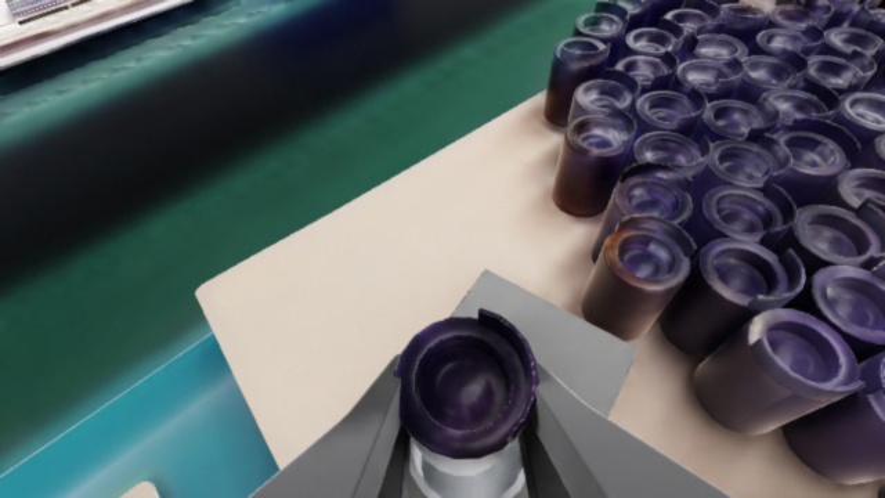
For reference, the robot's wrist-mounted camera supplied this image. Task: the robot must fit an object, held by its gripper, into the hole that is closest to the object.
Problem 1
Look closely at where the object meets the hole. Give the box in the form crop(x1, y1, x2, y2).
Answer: crop(300, 228, 570, 498)
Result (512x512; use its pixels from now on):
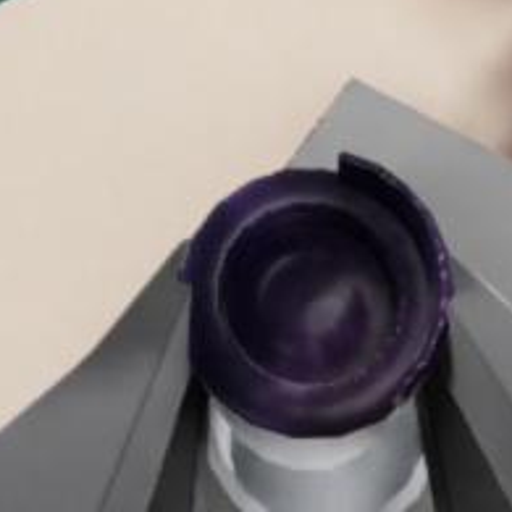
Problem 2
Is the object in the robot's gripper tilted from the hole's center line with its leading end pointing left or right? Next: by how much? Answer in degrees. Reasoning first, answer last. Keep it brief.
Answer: Leading end at [306, 361]
30 mm back along its center line: [308, 317]
If it were straight, that would be at [301, 298]
The difference has a component of 6.6 px right
At about 7.85 px/mm, that's 6.6 / 7.85 = 0.8 mm
Its top leans asin(0.8 / 30) = 2° that way, so its leading end points left
=> 2° left
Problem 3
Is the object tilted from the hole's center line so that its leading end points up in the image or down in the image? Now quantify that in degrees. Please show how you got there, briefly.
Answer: Leading end at [306, 361]
30 mm back along its center line: [308, 317]
If it were straight, that would be at [301, 298]
The difference has a component of 18.9 px down in the image
At about 7.85 px/mm, that's 18.9 / 7.85 = 2.4 mm
Its top leans asin(2.4 / 30) = 5° that way, so its leading end points up in the image
=> 5° up
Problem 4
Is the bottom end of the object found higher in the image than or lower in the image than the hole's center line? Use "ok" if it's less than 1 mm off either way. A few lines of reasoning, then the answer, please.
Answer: Leading end at [306, 361], hole at [320, 401]
Gap along the axis ≈ 9.9 mm
Pushed straight in, it lands at [308, 377]
Its miss has a component of 23.5 px up in the image
Scale that way ≈ 6.37 px/mm
Offset = 23.5 / 6.37 = 3.7 mm
=> higher
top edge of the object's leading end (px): [304, 265]
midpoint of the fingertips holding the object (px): [304, 269]
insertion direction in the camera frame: [0.06, 0.59, 0.81]
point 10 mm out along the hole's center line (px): [319, 386]
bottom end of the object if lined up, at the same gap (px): [319, 386]
